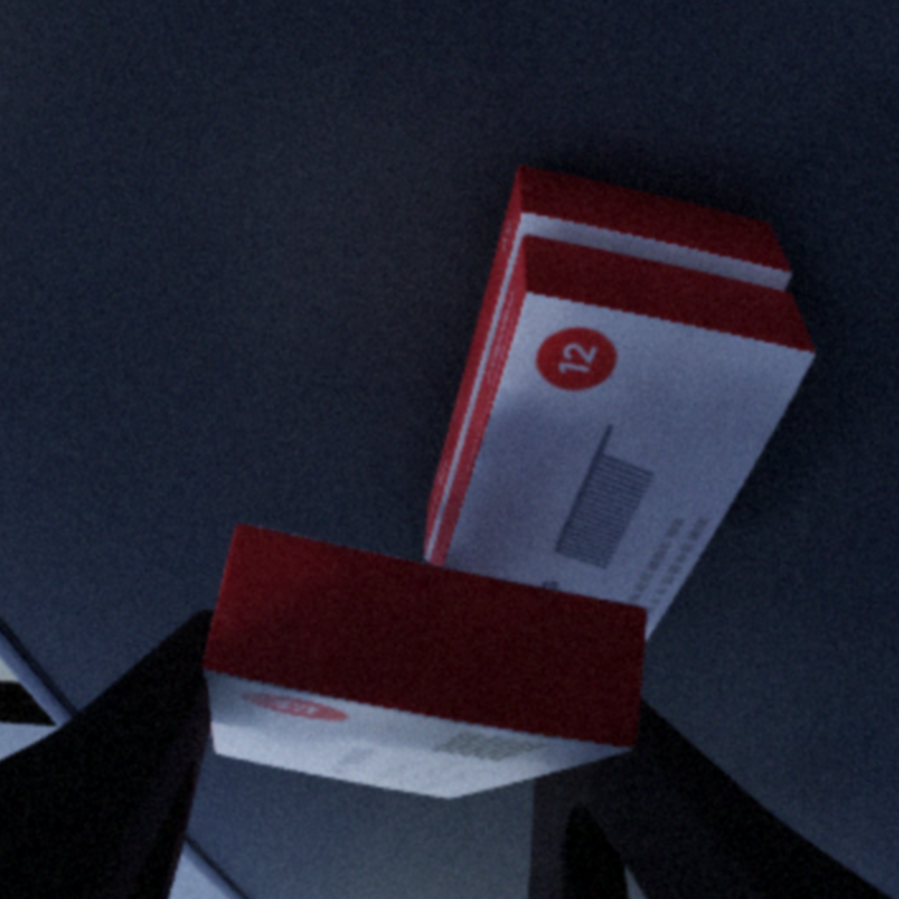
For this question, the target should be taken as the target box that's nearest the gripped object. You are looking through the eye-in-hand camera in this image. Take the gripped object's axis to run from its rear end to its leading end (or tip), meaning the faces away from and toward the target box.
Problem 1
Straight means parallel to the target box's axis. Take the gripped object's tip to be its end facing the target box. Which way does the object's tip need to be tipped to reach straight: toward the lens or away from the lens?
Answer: Away from the lens, by 18°.

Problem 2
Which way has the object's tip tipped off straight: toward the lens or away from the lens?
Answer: Toward the lens, by 18°.

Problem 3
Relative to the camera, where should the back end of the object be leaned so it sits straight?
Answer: Toward the camera

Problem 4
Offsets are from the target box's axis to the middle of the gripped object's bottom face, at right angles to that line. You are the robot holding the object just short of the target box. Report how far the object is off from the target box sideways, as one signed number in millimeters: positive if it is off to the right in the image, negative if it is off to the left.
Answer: -25.9 mm

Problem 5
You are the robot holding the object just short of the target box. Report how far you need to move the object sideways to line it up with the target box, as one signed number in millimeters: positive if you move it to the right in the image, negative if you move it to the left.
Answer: +25.9 mm

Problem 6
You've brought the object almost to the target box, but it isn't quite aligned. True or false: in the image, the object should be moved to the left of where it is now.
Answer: False

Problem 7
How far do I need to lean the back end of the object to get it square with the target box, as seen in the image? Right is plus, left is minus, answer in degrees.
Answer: 6°

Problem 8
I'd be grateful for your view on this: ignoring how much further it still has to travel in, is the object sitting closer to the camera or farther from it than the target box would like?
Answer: closer

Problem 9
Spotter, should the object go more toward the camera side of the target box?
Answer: No
